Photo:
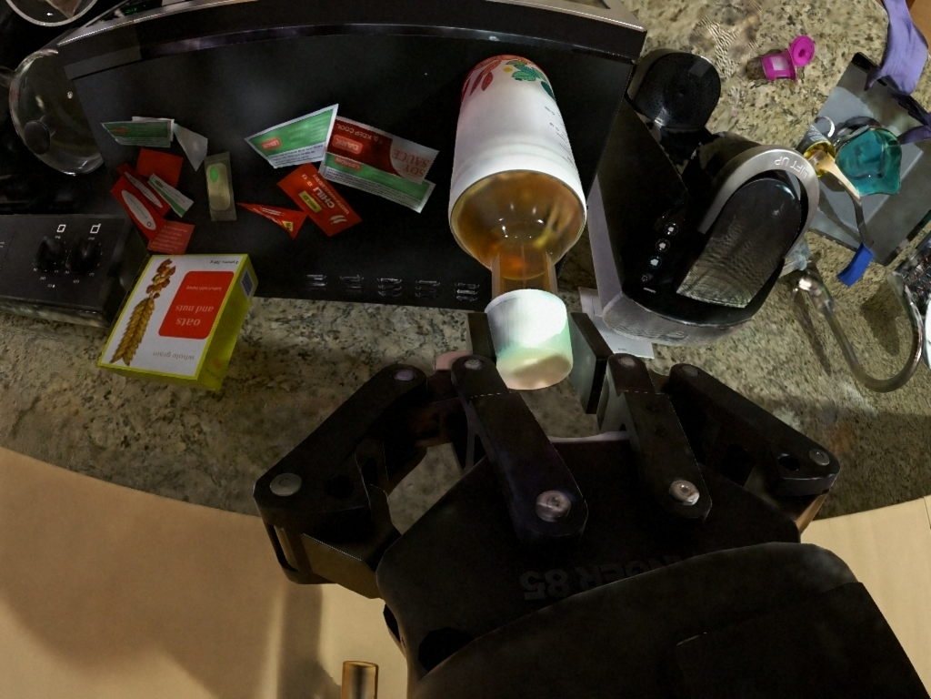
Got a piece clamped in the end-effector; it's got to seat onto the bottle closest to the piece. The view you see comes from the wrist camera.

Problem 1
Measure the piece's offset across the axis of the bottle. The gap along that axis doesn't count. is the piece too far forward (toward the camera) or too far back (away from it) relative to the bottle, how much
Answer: too far forward, 4.2 mm
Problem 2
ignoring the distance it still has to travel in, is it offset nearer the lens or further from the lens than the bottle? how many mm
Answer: nearer the lens, 4.2 mm
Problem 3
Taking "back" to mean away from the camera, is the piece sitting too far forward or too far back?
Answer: too far forward
